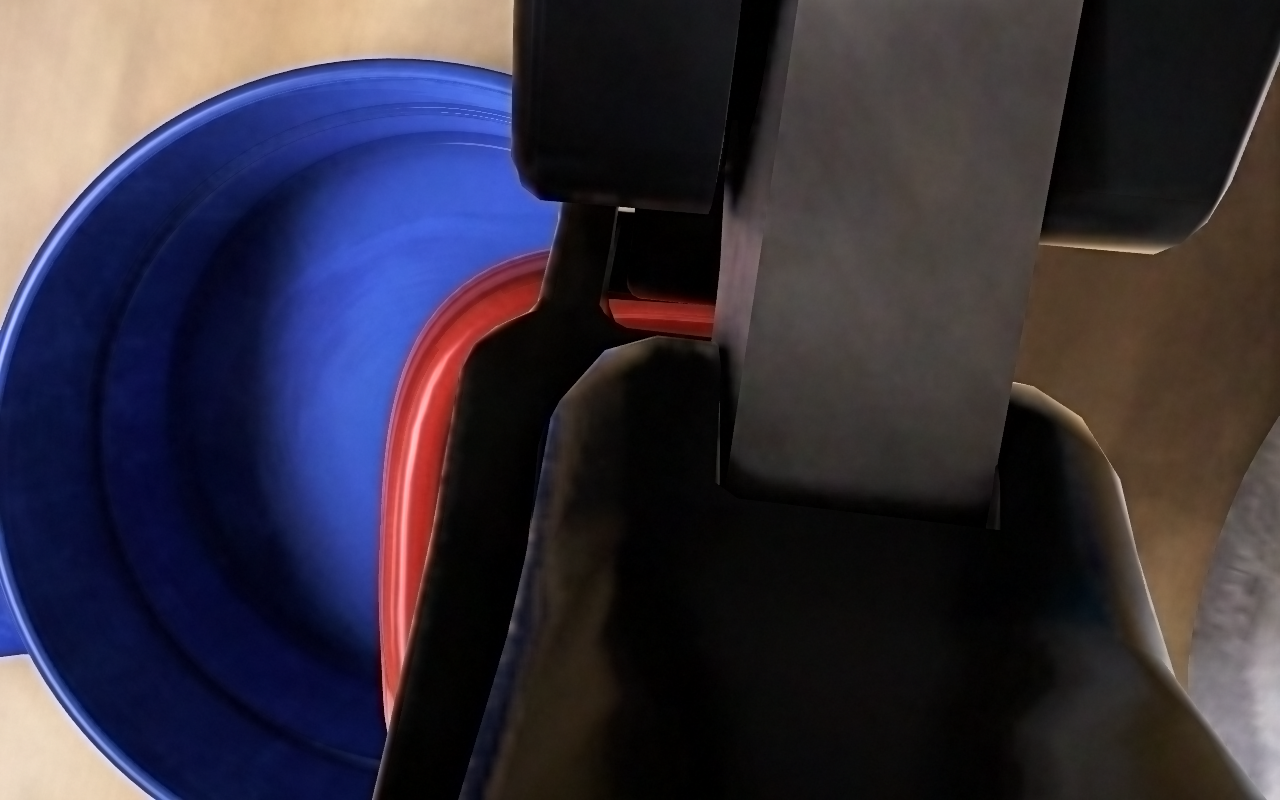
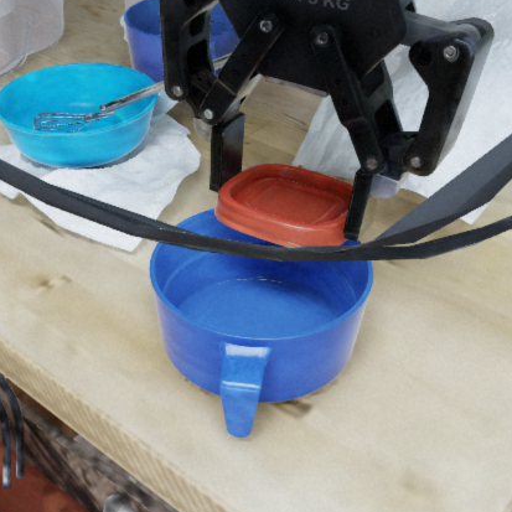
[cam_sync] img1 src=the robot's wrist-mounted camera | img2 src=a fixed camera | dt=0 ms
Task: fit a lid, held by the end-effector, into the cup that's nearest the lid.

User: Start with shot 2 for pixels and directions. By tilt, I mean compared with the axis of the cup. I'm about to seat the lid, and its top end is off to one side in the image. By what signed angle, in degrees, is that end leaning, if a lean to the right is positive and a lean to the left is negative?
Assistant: 5.0°
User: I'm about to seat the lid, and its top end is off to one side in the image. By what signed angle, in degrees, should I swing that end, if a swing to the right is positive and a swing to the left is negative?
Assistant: -5.0°
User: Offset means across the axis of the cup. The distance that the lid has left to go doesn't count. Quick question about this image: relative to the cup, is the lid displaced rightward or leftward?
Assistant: It's displaced rightward.
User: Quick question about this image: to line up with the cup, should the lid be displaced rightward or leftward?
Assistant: It should be displaced leftward.
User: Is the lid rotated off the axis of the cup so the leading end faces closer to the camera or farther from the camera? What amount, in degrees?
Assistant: closer, 7.0 degrees
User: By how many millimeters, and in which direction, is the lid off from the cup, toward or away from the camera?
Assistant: 29.5 mm away from the camera
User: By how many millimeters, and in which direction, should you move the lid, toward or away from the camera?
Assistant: 29.5 mm toward the camera
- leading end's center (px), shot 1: (662, 545)
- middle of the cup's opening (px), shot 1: (404, 498)
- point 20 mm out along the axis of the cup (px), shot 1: (371, 544)
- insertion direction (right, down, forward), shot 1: [0.01, -0.19, 0.98]
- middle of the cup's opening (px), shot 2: (259, 263)
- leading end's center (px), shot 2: (291, 214)
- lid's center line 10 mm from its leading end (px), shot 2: (294, 196)
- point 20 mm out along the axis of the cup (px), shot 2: (261, 229)
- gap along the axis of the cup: 9.1 mm
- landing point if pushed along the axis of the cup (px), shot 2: (289, 229)
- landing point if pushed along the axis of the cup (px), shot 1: (662, 524)
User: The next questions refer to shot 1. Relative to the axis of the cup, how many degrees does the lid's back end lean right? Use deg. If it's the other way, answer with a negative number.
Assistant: 8.6
